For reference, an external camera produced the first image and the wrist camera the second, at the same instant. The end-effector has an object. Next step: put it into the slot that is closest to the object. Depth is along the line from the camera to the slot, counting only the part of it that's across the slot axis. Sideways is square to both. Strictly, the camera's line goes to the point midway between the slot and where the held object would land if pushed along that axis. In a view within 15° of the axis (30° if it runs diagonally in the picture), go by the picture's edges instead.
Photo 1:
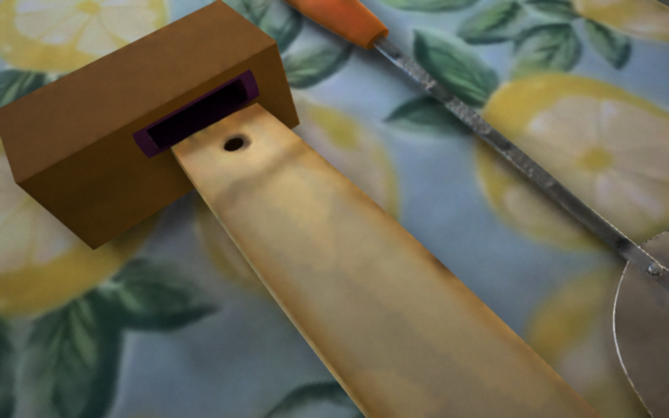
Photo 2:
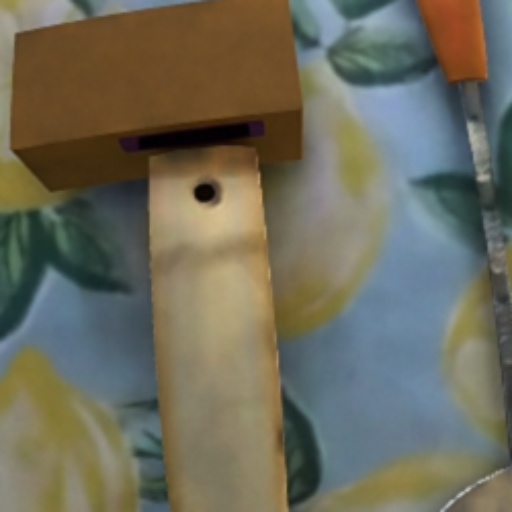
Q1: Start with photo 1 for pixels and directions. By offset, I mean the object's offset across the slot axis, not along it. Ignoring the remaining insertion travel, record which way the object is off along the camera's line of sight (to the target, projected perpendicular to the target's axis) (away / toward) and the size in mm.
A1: Away, 6.2 mm
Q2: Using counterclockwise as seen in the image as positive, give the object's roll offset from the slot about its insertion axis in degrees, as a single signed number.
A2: -3
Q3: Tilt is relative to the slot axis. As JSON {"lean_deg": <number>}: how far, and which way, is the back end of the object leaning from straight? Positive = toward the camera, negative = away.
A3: {"lean_deg": 4}
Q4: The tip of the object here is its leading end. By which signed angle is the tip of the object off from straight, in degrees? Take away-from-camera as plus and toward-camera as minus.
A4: +4°
